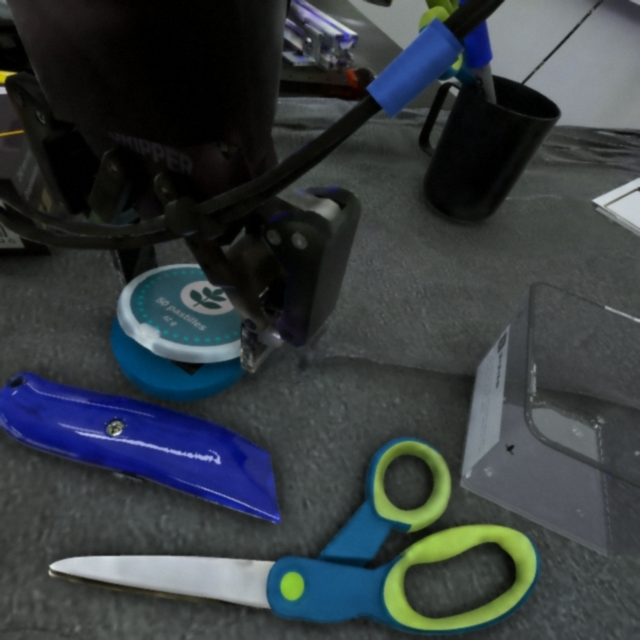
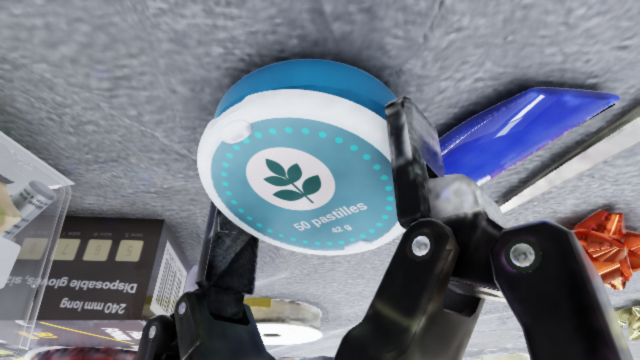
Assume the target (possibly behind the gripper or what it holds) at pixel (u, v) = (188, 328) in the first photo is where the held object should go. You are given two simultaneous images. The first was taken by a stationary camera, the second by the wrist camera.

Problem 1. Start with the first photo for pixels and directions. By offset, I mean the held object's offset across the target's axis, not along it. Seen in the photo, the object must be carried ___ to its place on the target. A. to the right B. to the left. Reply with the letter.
B
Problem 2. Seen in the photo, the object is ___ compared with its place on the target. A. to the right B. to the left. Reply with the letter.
A
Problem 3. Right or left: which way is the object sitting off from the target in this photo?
right
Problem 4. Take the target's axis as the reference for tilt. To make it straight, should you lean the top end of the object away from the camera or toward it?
toward
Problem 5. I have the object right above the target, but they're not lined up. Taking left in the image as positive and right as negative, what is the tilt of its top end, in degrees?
-7°
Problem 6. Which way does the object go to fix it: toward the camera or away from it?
Toward the camera, 0.9 mm.
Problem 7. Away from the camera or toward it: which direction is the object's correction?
Toward the camera.
